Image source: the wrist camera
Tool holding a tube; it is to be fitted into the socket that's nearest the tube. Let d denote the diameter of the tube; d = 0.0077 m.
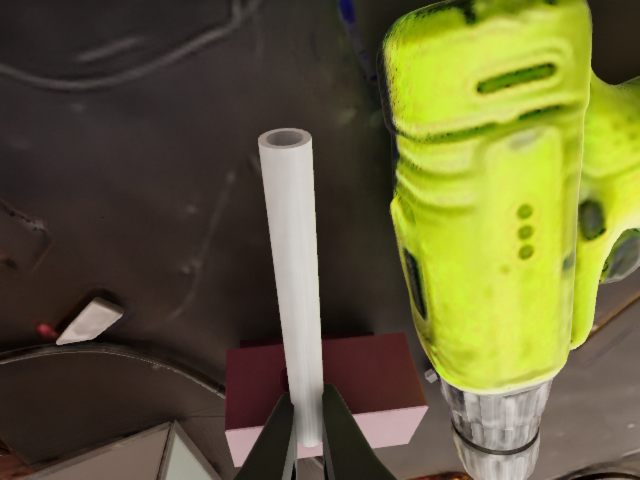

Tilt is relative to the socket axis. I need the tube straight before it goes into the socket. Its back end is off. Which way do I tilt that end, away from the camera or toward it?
Toward the camera.

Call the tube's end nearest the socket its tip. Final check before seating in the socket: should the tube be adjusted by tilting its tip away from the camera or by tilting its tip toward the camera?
It should be adjusted by tilting its tip 9° away from the camera.

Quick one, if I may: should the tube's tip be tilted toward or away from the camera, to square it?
Away

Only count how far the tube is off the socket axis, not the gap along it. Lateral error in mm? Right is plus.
5.2 mm

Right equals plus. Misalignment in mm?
5.2 mm

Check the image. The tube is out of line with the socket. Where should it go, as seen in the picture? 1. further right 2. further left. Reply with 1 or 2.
2

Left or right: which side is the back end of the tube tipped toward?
Left

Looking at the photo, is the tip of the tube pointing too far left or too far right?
It's pointing too far right.

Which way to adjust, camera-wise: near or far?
Far.

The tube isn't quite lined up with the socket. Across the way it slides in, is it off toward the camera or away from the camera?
toward
